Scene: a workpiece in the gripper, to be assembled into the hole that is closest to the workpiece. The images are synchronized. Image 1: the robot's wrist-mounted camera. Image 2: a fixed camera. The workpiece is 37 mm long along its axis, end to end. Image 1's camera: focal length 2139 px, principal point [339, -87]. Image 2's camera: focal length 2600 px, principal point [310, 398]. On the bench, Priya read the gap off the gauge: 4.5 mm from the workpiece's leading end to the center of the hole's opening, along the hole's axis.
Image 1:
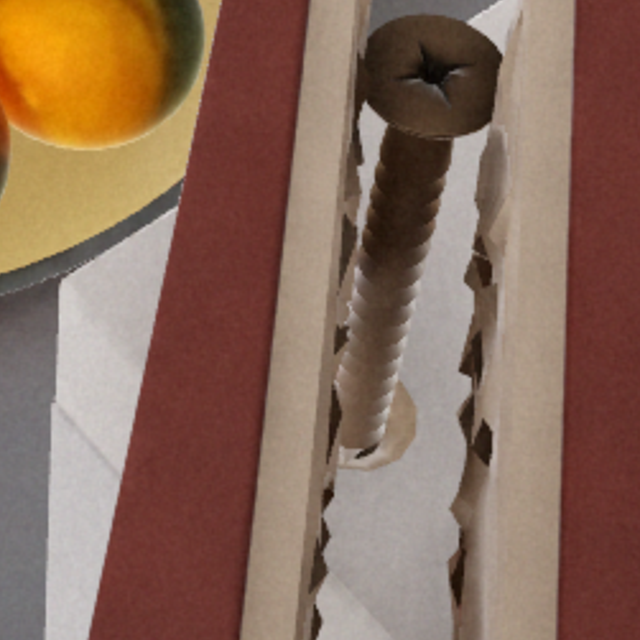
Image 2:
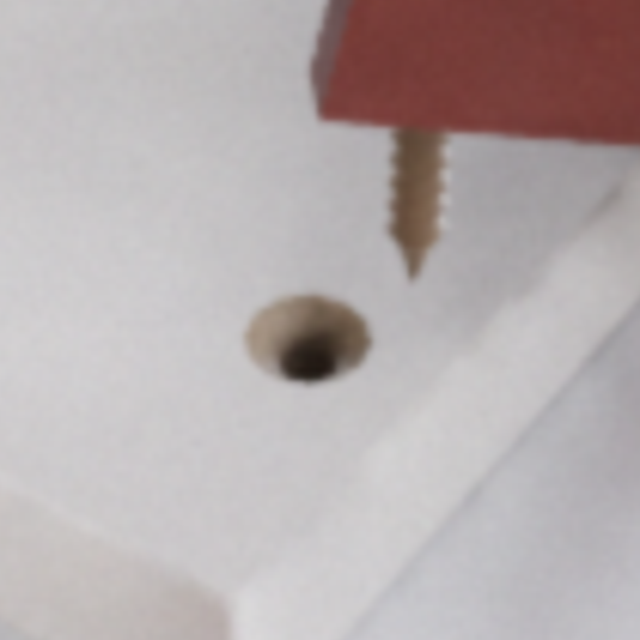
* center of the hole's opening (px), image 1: [356, 415]
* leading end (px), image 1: [345, 464]
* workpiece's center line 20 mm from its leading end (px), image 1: [388, 272]
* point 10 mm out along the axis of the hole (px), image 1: [376, 327]
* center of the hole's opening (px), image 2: [307, 338]
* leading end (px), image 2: [412, 284]
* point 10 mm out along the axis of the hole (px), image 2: [308, 219]
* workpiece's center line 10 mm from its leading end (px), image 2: [419, 159]
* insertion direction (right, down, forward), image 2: [-0.01, 0.68, 0.73]
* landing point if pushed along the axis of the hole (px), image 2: [410, 337]
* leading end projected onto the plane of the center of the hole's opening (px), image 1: [336, 502]

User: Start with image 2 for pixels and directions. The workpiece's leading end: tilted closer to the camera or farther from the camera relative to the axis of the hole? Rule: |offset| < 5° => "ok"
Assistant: ok
